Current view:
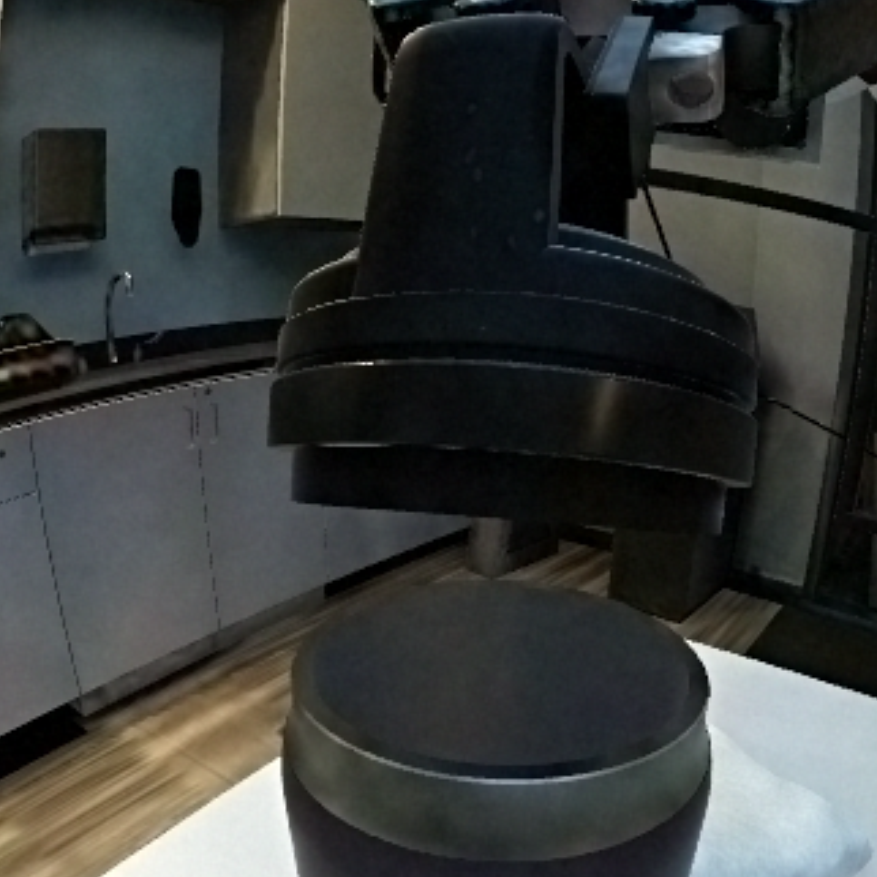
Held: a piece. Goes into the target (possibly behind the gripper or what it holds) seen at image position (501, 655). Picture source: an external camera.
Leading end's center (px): (506, 509)
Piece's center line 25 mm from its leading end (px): (518, 359)
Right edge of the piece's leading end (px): (713, 531)
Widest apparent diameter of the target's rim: 378 px
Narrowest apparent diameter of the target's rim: 179 px
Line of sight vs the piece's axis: 88°
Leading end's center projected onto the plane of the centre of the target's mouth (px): (499, 669)
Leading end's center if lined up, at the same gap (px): (508, 501)

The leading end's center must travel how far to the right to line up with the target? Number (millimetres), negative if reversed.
0.3

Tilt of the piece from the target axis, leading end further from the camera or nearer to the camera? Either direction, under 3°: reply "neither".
Nearer

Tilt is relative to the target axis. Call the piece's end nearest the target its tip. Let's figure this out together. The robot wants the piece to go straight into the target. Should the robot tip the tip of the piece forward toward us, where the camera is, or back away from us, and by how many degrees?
Back away from us, 14 degrees.

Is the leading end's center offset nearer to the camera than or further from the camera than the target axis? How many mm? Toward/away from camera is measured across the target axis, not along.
Nearer, 5.5 mm

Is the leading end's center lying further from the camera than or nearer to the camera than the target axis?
Nearer

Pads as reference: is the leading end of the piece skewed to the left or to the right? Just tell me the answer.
Right
